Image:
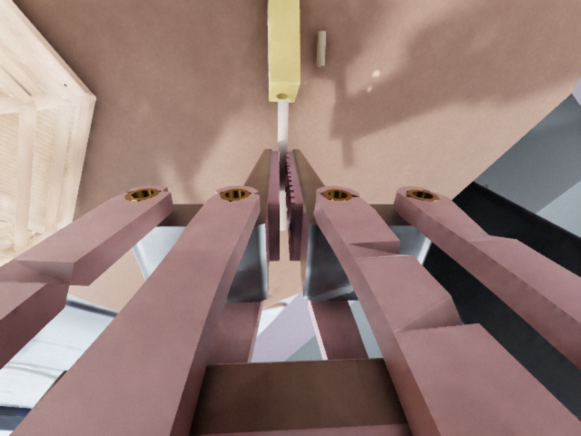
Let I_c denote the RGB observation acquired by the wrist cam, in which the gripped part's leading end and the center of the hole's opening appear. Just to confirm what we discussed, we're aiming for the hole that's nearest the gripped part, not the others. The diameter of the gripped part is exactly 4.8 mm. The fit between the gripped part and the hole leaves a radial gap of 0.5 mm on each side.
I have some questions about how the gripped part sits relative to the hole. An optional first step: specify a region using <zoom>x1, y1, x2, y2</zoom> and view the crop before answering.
<zoom>220, 70, 330, 180</zoom>
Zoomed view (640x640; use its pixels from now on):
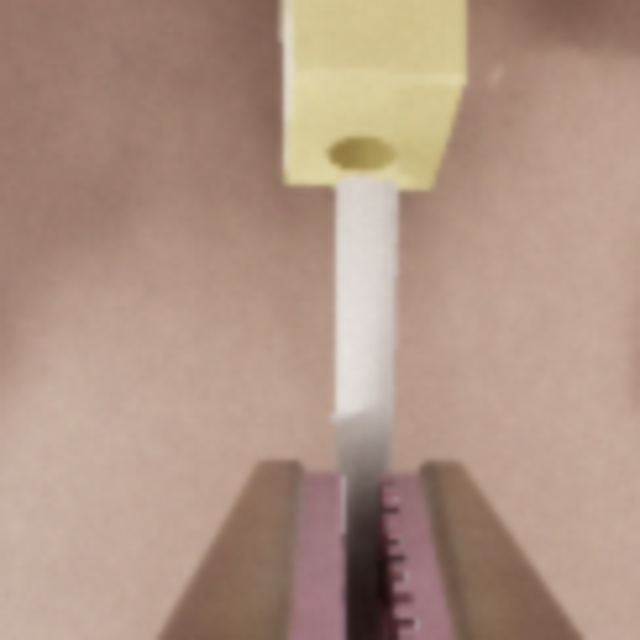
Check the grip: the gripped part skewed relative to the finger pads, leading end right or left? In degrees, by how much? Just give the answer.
Right, 1°
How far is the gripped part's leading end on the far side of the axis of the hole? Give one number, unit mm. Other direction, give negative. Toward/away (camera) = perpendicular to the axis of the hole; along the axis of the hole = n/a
-2.8
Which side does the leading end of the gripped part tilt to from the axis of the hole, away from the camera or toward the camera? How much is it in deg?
Toward, 13°
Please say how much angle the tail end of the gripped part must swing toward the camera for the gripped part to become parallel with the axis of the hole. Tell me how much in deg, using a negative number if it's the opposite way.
13
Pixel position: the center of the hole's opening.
(362, 154)
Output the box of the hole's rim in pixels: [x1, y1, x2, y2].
[327, 136, 397, 171]
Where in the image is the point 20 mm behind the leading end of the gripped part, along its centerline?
(363, 450)
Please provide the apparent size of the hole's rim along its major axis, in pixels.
71 px
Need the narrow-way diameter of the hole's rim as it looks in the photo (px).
35 px
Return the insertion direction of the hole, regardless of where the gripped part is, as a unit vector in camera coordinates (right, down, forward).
[-0.01, -1.00, -0.06]
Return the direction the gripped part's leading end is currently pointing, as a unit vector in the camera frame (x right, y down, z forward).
[0.02, -0.96, -0.29]
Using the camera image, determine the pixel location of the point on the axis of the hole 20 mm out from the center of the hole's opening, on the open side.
(365, 407)
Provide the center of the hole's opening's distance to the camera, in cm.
11.9 cm
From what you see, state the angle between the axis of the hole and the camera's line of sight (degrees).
65°
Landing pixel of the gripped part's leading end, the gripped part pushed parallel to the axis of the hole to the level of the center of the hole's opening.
(366, 137)
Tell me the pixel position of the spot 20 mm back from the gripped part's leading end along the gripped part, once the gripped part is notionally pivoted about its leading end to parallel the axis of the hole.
(370, 442)
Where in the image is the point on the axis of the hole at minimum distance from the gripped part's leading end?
(362, 199)
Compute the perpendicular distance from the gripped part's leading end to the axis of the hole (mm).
2.9 mm
